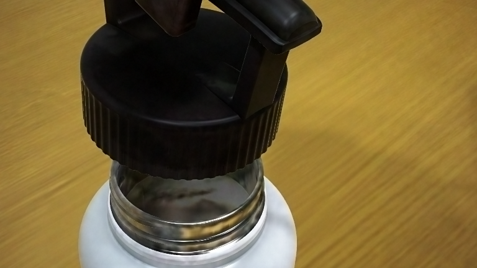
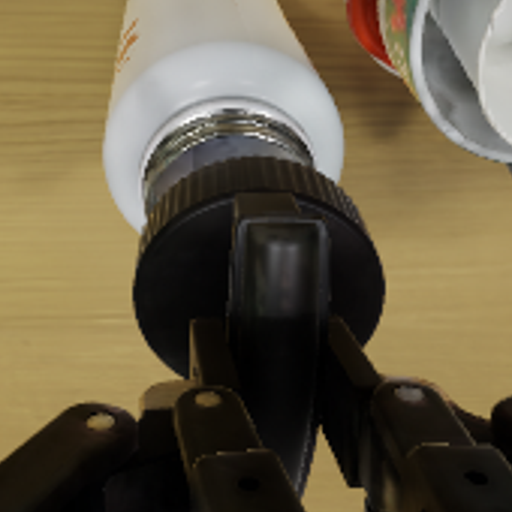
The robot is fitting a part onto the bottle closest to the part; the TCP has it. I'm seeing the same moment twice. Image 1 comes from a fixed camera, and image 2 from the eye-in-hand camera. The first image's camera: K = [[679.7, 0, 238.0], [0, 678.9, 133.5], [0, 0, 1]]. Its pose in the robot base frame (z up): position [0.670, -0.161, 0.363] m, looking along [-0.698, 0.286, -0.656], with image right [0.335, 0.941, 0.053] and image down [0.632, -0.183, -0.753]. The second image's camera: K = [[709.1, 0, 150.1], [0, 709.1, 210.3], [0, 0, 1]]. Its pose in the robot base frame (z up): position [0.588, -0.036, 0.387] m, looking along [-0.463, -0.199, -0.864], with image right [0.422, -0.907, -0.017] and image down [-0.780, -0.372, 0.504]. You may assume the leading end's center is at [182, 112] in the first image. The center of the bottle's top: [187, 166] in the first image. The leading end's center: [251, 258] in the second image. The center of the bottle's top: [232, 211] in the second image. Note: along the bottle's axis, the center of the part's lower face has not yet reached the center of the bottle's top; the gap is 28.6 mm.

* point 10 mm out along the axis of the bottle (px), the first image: [188, 147]
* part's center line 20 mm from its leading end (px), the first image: [185, 66]
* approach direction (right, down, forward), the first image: [-0.05, 0.75, 0.66]
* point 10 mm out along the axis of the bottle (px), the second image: [235, 227]
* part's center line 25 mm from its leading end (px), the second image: [258, 308]
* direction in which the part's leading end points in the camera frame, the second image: [0.05, -0.47, 0.88]
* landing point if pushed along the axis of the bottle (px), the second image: [242, 210]
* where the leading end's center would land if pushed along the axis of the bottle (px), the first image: [182, 171]
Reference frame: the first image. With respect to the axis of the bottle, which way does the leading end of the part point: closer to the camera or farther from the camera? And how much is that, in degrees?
0°
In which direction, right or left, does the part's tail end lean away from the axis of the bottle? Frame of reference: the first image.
right
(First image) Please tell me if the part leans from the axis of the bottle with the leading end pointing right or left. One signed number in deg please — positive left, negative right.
3
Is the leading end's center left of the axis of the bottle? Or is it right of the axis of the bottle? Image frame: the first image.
left
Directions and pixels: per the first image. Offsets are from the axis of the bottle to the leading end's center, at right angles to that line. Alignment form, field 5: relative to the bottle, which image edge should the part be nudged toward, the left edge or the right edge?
Right edge
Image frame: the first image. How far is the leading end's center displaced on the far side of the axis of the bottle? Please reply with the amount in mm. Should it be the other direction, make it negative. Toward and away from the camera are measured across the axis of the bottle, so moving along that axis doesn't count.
-2
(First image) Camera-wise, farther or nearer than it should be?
Nearer
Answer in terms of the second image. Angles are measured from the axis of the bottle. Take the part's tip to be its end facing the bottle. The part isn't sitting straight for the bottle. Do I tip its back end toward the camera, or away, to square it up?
Away
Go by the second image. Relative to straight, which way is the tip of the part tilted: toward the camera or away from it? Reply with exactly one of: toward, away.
away
